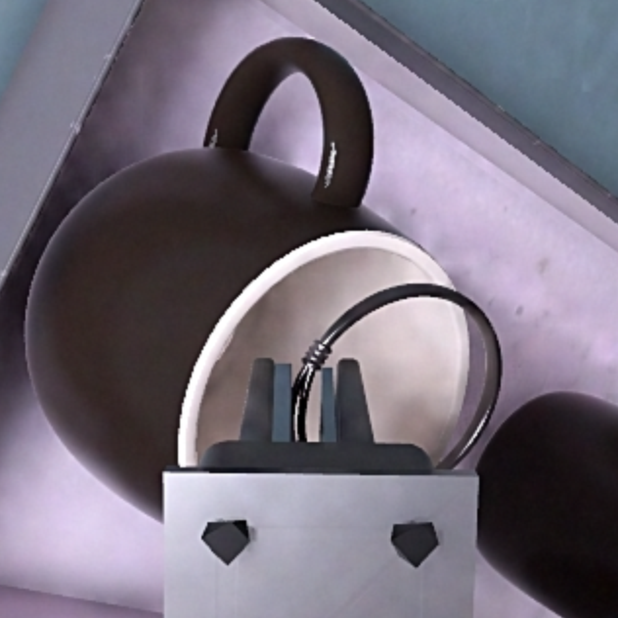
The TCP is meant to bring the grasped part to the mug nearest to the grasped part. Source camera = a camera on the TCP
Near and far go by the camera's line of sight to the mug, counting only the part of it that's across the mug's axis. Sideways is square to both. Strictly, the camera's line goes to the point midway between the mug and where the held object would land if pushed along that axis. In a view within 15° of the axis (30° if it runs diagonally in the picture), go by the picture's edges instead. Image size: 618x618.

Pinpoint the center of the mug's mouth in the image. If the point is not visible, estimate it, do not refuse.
(339, 407)
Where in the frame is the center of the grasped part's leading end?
(390, 395)
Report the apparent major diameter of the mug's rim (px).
331
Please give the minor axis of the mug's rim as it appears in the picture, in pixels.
234
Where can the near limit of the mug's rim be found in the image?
(225, 344)
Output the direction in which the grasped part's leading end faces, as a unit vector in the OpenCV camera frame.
[-0.45, -0.37, 0.82]
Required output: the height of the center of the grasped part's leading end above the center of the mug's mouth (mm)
10.4
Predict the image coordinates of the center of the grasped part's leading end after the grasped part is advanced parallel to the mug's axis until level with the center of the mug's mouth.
(356, 376)
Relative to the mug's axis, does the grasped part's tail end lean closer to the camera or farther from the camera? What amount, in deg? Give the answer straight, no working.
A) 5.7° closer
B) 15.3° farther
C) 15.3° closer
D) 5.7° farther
A
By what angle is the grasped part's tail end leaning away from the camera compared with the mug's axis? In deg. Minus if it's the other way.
-5.7
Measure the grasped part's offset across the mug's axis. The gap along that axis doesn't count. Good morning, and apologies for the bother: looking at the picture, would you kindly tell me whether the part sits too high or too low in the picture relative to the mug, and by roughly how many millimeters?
Too high, by 7.1 mm
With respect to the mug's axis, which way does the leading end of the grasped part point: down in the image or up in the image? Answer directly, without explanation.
Up
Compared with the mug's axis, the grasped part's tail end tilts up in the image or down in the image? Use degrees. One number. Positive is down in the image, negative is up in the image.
6.9
